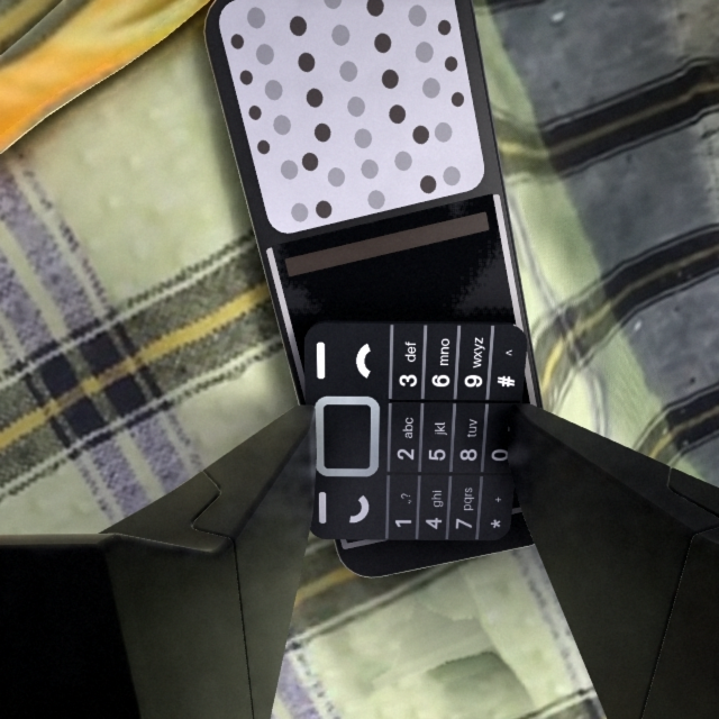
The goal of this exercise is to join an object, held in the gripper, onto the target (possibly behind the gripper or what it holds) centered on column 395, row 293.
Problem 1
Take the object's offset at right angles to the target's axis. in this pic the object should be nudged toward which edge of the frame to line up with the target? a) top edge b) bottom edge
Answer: a
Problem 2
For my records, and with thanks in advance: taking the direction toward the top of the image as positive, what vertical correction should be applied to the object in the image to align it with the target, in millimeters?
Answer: +28 mm
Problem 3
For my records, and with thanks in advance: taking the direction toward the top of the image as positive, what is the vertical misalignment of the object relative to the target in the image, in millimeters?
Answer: -28 mm
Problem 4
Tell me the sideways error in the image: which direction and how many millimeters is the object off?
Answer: Right, 3 mm
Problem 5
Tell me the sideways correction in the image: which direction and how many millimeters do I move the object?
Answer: Left, 3 mm
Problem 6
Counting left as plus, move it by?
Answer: 3 mm
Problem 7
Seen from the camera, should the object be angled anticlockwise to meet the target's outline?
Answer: Yes
